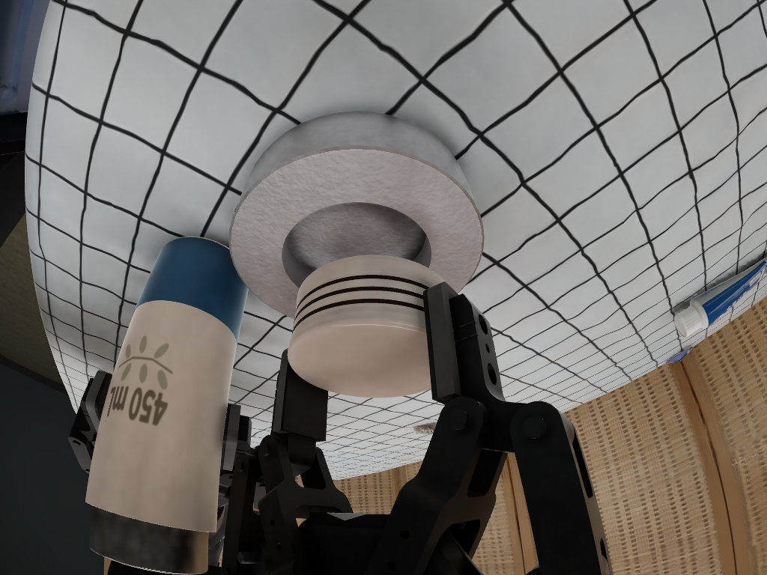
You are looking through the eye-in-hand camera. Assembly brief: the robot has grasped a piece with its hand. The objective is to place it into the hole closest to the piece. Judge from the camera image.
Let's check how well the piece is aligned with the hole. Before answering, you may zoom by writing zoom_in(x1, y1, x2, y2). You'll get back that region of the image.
zoom_in(250, 170, 530, 450)
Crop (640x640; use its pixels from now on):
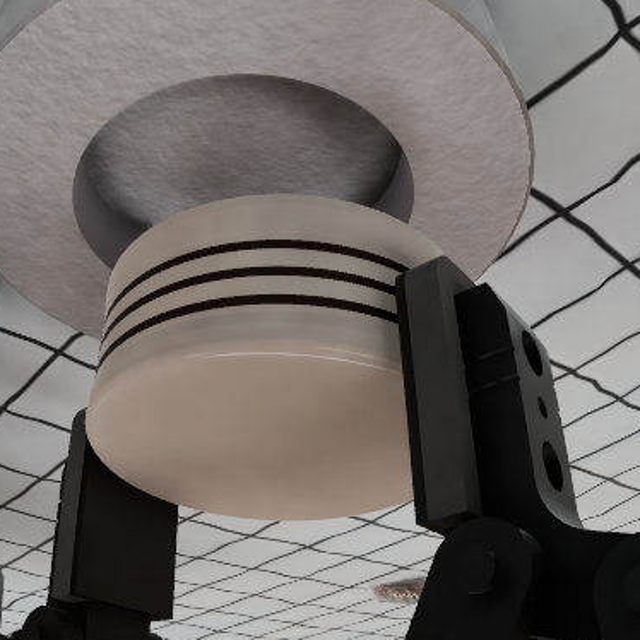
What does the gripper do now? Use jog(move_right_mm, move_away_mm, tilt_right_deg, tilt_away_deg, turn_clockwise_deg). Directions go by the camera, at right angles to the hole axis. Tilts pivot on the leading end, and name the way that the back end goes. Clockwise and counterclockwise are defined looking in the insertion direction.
jog(-7.1, -0.8, 4, 0, 0)
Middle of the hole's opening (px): (243, 211)
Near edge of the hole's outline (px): (236, 74)
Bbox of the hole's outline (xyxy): [72, 75, 414, 311]
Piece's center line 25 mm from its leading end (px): (282, 444)
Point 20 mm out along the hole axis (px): (244, 292)
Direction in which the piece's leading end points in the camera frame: [0.00, -0.78, 0.62]
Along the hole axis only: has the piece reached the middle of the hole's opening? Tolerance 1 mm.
No
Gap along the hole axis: 25.2 mm
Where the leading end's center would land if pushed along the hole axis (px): (279, 212)
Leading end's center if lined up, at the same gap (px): (244, 316)
